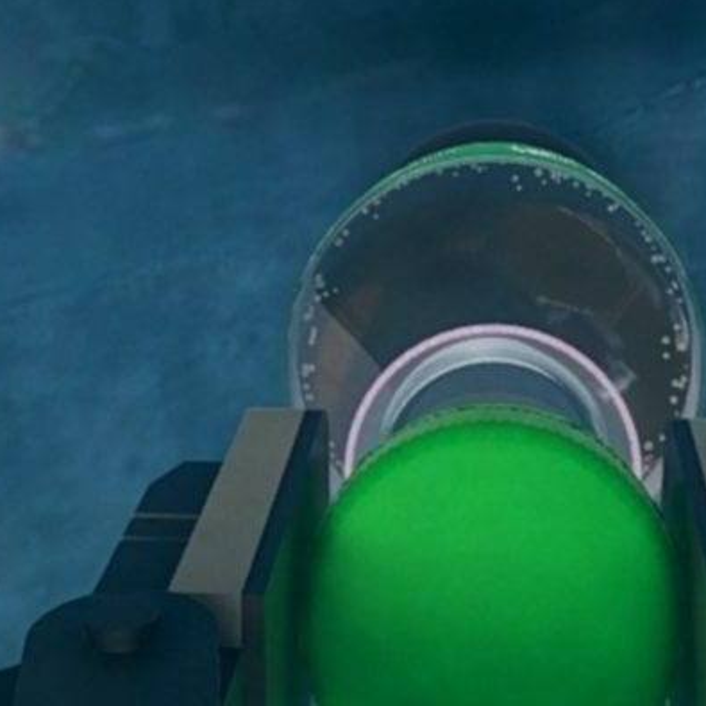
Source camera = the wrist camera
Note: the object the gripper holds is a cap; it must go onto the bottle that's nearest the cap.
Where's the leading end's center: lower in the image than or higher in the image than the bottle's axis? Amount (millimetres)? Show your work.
Leading end at (493, 585), bottle at (492, 513)
Gap along the axis ≈ 29.8 mm
Pushed straight on, it lands at (494, 495)
Its miss has a component of 17.6 px up in the image
Scale that way ≈ 9.7 px/mm
Offset = 17.6 / 9.7 = 1.8 mm
Final answer: 1.8 mm higher
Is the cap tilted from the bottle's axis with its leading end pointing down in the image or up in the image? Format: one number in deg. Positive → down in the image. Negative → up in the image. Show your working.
Leading end at (493, 585)
10 mm back along its center line: (491, 605)
If it were straight, that would be at (492, 624)
The difference has a component of 18.7 px up in the image
At about 12.42 px/mm, that's 18.7 / 12.42 = 1.5 mm
Its rear end leans asin(1.5 / 10) = 9° that way, so its leading end points down in the image
Final answer: +9
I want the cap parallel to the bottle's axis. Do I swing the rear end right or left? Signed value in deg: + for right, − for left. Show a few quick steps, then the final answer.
Leading end at (493, 585)
10 mm back along its center line: (491, 605)
If it were straight, that would be at (492, 624)
The difference has a component of 1.1 px left
At about 12.61 px/mm, that's 1.1 / 12.61 = 0.1 mm
Its rear end leans asin(0.1 / 10) = 1° that way, so its leading end points right
Final answer: +1
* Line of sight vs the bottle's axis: 15 deg
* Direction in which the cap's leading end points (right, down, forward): [0.01, 0.10, 1.00]
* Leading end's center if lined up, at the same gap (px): (490, 606)
